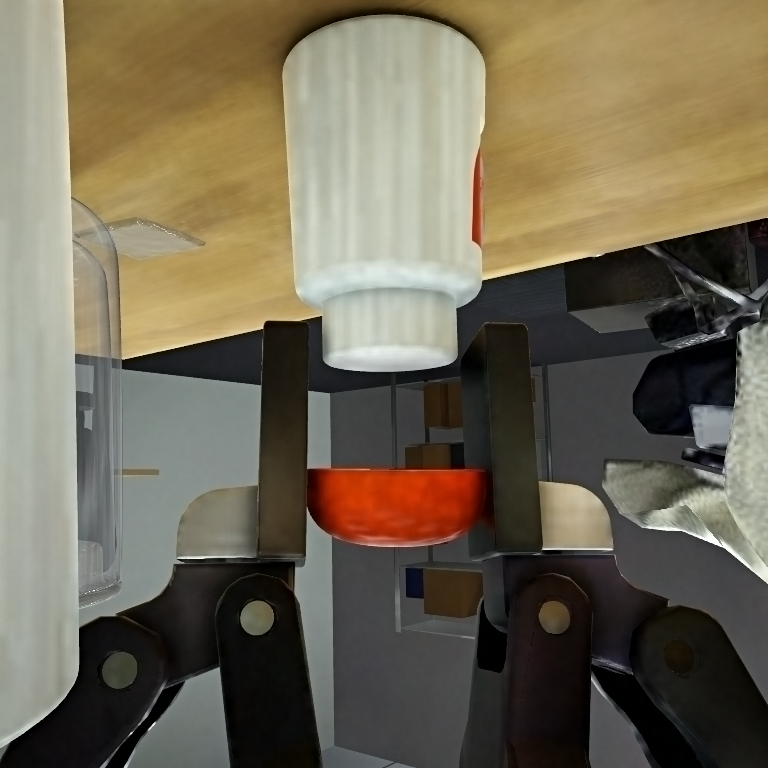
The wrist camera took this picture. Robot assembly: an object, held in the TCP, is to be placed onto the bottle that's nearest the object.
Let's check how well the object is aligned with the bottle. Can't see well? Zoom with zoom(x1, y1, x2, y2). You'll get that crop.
zoom(240, 320, 510, 590)
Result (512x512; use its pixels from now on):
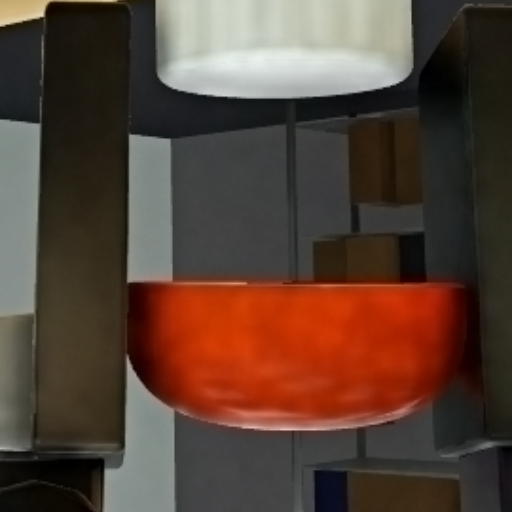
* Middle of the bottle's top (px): (285, 80)
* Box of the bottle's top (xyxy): [158, 58, 414, 99]
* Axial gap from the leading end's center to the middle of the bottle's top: 17.2 mm
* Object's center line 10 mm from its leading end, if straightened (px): (297, 400)
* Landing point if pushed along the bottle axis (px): (290, 85)
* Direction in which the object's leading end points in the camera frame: [0.00, -0.99, 0.10]

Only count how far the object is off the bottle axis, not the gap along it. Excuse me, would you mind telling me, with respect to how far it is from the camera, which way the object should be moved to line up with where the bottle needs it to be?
Nearer the camera

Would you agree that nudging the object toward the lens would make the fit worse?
No
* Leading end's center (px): (294, 282)

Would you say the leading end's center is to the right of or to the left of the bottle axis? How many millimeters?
0.4 mm right
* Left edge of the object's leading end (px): (122, 281)

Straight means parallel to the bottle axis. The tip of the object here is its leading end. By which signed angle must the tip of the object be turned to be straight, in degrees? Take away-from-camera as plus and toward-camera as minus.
+2°

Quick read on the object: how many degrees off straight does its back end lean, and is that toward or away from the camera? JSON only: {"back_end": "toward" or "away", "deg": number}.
{"back_end": "away", "deg": 2}

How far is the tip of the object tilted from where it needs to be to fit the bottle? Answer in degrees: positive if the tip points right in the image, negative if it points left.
+2°

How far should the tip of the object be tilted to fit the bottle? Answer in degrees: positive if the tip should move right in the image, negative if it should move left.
-2°
